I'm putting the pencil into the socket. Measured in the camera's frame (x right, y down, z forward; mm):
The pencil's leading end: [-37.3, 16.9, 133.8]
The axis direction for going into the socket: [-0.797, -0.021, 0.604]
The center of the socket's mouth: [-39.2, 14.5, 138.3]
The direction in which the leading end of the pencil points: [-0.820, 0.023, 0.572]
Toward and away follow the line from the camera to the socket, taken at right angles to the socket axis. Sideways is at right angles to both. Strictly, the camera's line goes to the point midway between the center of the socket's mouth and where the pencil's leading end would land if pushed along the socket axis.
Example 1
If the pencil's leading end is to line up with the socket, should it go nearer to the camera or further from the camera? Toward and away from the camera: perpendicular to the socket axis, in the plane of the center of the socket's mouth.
further
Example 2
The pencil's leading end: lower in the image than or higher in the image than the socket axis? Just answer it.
lower
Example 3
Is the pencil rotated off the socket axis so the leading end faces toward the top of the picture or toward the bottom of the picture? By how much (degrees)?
down, 3 degrees
